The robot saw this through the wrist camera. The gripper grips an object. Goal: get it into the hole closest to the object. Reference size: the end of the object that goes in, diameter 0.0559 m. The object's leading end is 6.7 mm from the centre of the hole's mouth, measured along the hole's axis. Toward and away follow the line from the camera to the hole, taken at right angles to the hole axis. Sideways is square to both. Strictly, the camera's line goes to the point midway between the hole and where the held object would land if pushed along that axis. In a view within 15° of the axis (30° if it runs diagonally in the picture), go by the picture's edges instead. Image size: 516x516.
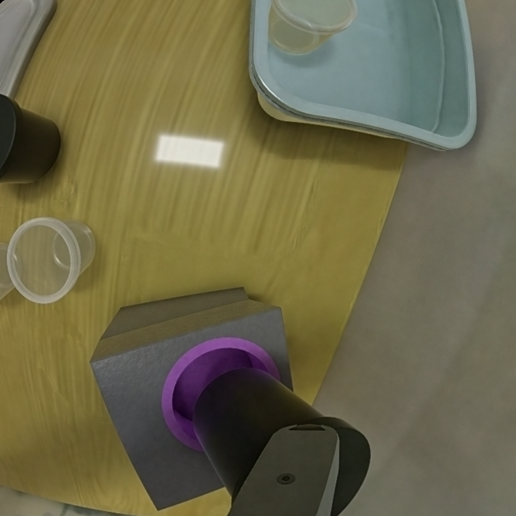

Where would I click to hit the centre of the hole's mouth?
(224, 399)
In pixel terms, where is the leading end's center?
(238, 411)
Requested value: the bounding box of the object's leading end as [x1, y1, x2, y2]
[192, 366, 279, 450]
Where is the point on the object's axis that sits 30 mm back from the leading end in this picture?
(262, 439)
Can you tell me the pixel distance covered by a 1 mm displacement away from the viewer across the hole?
1.5
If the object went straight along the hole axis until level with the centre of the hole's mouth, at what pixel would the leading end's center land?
(234, 406)
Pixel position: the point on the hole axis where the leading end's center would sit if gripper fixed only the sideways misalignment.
(228, 404)
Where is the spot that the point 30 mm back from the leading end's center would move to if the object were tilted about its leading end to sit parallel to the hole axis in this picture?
(259, 436)
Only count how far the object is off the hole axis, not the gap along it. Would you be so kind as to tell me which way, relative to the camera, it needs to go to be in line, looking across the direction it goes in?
Toward the camera
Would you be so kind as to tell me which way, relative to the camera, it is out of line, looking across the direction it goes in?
Away from the camera
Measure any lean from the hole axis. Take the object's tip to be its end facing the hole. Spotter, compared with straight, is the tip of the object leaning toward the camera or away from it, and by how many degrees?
Toward the camera, 5°
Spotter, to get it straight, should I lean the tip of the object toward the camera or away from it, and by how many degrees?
Away from the camera, 5°
